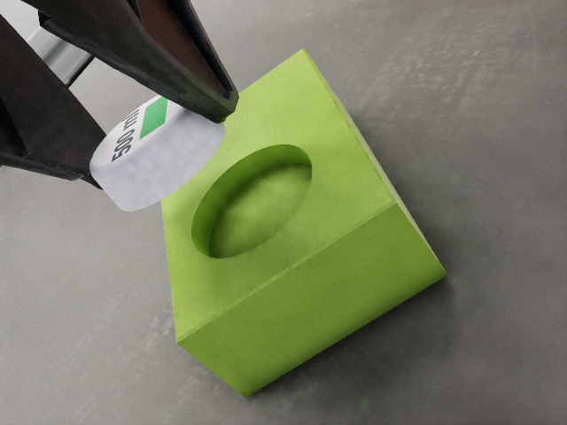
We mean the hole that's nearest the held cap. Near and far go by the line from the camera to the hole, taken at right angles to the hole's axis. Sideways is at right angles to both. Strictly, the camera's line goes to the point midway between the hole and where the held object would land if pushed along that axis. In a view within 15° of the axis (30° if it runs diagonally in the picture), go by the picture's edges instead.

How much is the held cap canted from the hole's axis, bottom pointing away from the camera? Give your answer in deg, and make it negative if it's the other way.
-8

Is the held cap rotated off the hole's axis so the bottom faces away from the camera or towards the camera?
towards

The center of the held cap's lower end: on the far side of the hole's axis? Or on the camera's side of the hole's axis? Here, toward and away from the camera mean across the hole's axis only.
far side

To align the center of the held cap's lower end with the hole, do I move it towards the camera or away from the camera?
towards
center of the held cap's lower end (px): [171, 163]
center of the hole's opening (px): [249, 198]
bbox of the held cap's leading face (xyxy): [118, 120, 225, 211]
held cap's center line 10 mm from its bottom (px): [145, 133]
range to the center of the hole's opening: 16.7 cm
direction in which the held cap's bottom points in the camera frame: [0.54, 0.70, 0.47]
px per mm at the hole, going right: 4.1
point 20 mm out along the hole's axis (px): [200, 143]
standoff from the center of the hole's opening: 15.5 mm
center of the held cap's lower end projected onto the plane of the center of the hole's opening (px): [208, 203]
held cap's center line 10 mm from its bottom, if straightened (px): [144, 136]
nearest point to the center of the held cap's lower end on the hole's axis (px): [211, 156]
